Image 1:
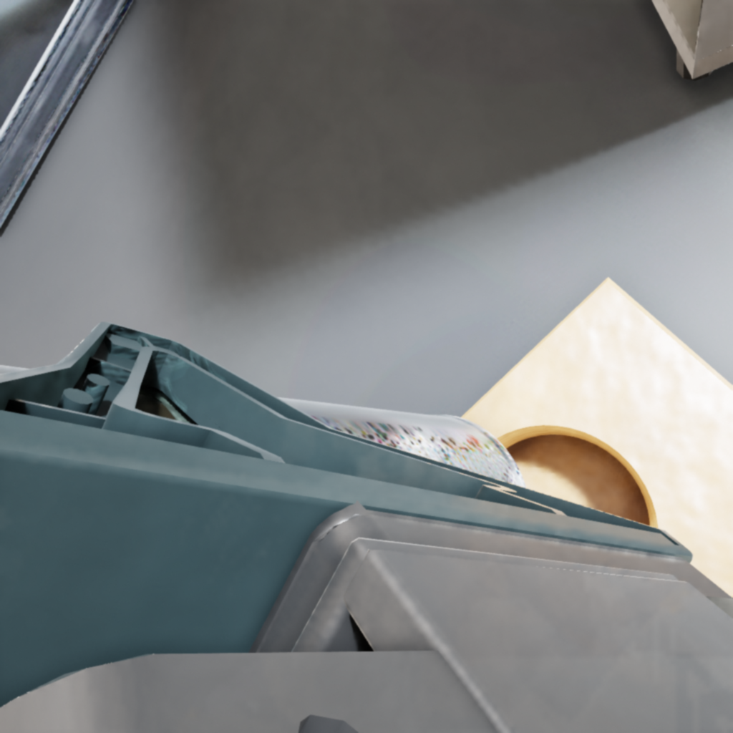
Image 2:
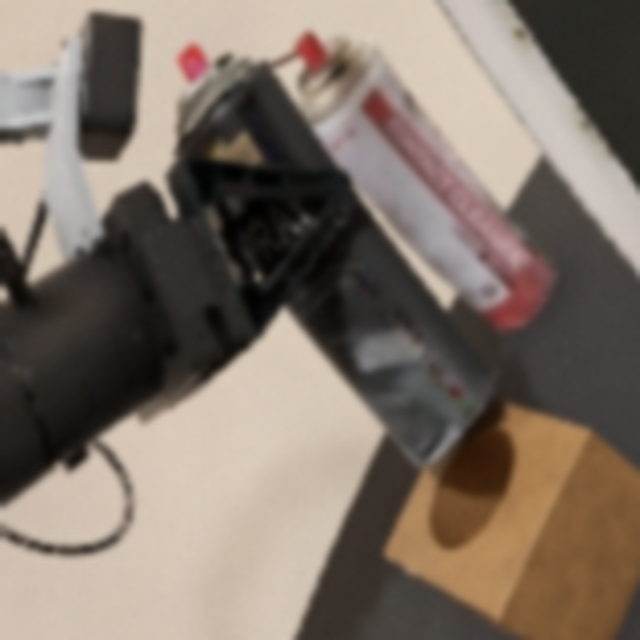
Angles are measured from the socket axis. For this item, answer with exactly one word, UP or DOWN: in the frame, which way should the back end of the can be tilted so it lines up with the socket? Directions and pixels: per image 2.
DOWN
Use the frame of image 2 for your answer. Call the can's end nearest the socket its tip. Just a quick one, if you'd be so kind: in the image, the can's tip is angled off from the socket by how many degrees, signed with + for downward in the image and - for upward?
+9°
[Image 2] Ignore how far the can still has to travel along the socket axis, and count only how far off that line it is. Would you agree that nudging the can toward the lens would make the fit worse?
No
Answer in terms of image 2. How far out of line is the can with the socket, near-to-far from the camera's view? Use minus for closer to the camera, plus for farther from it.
+21 mm
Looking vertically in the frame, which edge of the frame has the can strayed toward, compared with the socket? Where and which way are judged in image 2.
The top edge
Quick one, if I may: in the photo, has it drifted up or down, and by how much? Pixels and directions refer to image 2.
Up, 18 mm
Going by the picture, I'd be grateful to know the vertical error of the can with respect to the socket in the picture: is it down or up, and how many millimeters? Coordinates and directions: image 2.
Up, 18 mm
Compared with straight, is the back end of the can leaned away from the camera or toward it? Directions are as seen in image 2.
Away from the camera
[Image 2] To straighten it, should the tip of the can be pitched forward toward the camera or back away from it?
The tip should be pitched back away from the camera.
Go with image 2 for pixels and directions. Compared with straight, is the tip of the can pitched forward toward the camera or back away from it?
The tip is pitched forward toward the camera.
